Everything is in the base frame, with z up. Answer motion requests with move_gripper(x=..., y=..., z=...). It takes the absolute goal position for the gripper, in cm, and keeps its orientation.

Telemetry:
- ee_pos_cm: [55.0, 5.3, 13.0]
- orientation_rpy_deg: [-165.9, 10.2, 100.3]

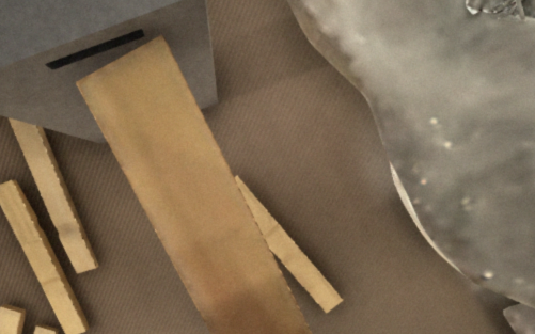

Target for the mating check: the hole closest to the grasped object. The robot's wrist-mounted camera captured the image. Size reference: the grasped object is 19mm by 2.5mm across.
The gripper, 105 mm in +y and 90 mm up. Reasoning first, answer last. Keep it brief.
Now at [55.0, 5.3, 13.0]
Move by [0.0, 10.5, 9.0]
x: 55.0 + 0.0 = 55.0
y: 5.3 + 10.5 = 15.8
z: 13.0 + 9.0 = 22.0
=> move_gripper(x=55.0, y=15.8, z=22.0)
